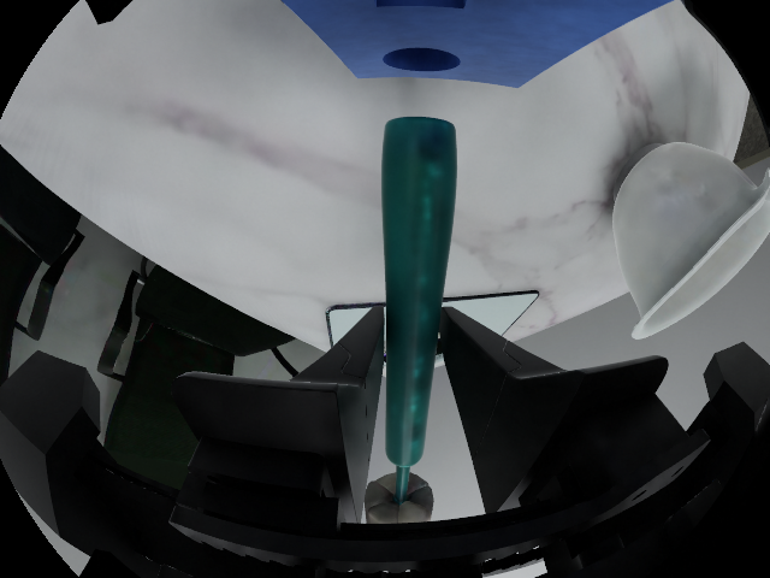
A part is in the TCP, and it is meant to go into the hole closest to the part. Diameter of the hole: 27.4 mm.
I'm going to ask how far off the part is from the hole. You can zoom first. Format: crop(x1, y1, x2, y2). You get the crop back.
crop(240, 0, 680, 440)
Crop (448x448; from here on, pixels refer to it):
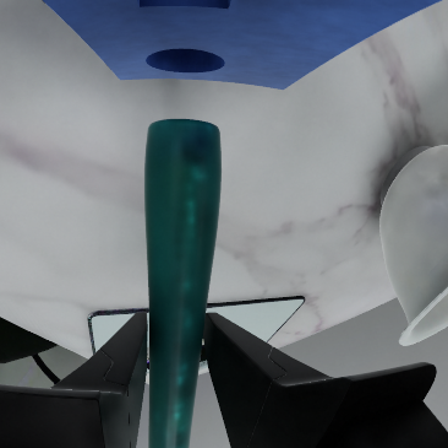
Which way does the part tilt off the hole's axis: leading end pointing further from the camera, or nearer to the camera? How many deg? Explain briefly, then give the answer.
If it were straight, the part would be seen about 83° from end-on
It's seen about 79° from end-on
Its back end leans 83 - 79 = 4° nearer to the camera, so its leading end points further from the camera
Answer: 4 degrees further
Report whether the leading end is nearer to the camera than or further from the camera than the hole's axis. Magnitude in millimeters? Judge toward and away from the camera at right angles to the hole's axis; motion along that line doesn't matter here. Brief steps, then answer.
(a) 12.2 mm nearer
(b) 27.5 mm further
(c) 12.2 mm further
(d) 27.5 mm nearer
Leading end at (183, 124), hole at (185, 62)
Gap along the axis ≈ 25.5 mm
Pushed straight in, it lands at (184, 50)
Its miss has a component of 11.7 px nearer to the camera
Scale that way ≈ 0.96 px/mm
Offset = 11.7 / 0.96 = 12.2 mm
Answer: a
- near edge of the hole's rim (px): (185, 48)
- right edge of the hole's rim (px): (224, 64)
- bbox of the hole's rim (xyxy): [145, 48, 224, 72]
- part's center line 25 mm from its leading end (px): (182, 202)
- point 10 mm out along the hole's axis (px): (185, 87)
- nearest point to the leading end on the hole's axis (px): (184, 128)
